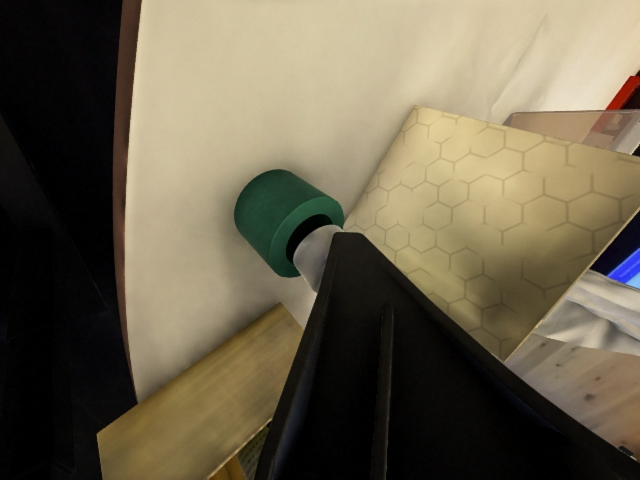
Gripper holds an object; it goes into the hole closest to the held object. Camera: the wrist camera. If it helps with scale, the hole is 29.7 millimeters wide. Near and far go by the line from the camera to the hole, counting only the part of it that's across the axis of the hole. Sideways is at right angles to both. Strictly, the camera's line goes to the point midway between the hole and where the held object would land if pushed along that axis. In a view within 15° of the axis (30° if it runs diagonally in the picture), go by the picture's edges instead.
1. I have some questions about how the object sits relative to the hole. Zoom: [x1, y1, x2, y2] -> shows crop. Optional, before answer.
[270, 200, 380, 310]
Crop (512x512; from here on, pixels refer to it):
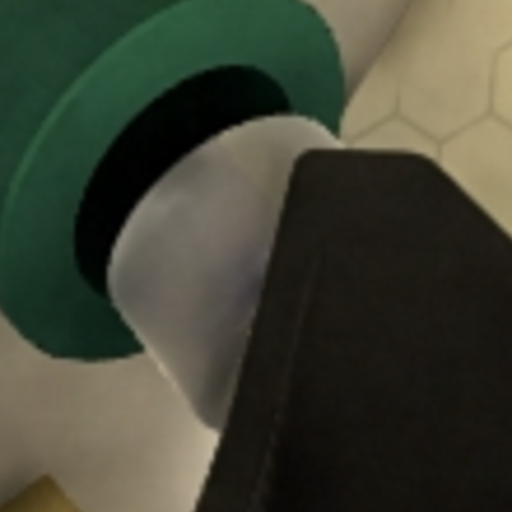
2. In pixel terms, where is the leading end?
(225, 222)
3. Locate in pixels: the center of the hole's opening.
(189, 189)
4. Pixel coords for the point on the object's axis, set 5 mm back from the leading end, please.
(251, 253)
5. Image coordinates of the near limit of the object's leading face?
(162, 170)
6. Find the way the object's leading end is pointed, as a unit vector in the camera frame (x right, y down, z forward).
[-0.56, -0.63, 0.54]
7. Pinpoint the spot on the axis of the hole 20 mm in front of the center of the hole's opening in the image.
(317, 296)
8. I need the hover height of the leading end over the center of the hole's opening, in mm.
5 mm
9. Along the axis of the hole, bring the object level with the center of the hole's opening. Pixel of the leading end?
(196, 198)
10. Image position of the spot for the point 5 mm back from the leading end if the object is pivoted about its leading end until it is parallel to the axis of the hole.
(255, 248)
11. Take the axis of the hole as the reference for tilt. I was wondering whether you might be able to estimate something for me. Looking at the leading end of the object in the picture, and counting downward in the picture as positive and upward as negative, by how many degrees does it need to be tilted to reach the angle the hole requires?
+7.7°
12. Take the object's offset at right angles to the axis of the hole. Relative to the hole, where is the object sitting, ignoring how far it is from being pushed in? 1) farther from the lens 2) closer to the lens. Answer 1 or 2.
1
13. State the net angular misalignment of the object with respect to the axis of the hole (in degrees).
7.8 degrees
